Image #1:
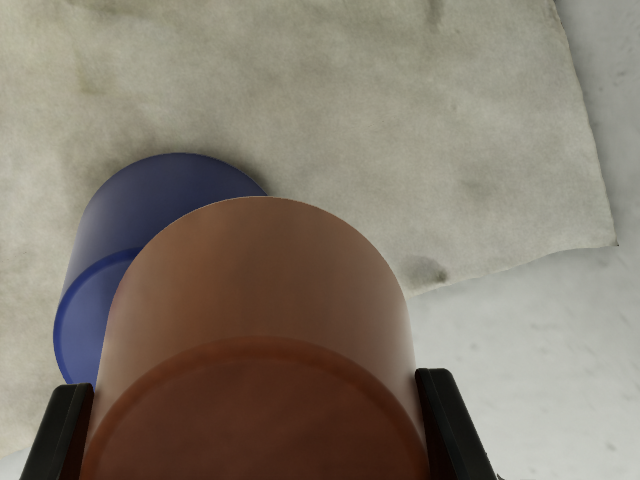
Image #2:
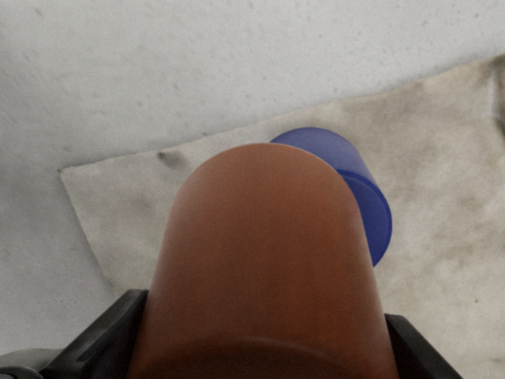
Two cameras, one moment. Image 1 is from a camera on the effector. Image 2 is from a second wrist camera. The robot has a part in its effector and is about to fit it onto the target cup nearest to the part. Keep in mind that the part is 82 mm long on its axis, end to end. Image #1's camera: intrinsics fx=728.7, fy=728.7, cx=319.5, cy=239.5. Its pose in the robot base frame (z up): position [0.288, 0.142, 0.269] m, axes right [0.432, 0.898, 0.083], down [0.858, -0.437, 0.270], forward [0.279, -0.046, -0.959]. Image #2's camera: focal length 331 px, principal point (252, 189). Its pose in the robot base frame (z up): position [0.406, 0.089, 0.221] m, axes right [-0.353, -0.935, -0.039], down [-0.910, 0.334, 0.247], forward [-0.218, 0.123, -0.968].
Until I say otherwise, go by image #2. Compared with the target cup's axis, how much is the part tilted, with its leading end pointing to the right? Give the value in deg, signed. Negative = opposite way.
2
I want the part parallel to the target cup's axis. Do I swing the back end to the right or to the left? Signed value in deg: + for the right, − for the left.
2
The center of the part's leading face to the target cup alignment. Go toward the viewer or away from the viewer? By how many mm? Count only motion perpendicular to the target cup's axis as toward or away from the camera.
7.8 mm away
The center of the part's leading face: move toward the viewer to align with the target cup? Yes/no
no
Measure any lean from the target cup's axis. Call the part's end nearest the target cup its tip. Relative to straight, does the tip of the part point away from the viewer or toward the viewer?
toward
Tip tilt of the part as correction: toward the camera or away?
As correction, the tip should be tilted 6° away from the camera.
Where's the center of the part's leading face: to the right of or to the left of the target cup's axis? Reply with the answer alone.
left
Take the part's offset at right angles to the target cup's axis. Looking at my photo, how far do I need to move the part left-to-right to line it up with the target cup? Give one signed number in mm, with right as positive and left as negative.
+27.1 mm
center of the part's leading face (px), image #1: (260, 344)
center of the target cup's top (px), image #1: (154, 345)
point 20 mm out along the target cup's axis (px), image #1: (143, 379)
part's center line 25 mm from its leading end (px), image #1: (260, 378)
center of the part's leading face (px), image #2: (263, 235)
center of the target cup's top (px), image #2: (330, 232)
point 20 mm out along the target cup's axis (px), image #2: (340, 252)
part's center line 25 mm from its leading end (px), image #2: (263, 270)
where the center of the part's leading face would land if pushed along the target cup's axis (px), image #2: (264, 229)
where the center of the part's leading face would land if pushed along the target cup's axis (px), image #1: (260, 335)
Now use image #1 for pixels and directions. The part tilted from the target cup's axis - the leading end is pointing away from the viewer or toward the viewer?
away
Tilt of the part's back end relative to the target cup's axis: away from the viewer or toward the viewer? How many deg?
6 degrees toward
